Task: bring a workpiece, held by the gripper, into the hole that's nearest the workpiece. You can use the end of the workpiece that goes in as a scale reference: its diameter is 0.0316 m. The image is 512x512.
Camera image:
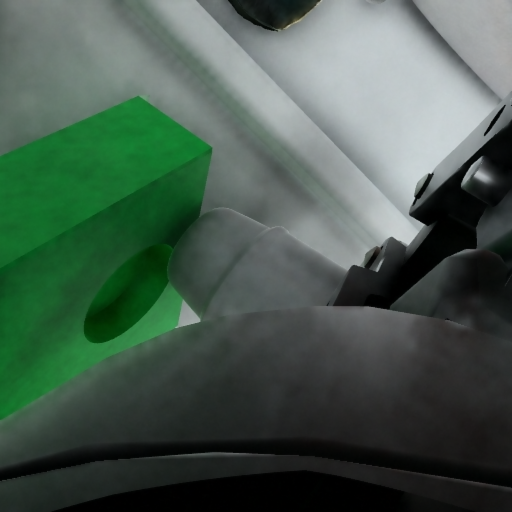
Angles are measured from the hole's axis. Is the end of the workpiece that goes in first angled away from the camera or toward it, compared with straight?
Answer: toward
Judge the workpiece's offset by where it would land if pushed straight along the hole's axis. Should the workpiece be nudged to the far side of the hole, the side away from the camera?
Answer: No
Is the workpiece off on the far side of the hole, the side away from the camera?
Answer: Yes
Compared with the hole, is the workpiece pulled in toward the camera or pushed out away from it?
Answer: Pushed out
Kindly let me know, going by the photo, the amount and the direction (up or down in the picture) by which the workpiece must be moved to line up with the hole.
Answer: Down, 23.7 mm
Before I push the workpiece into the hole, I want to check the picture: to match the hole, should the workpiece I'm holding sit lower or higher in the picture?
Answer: lower
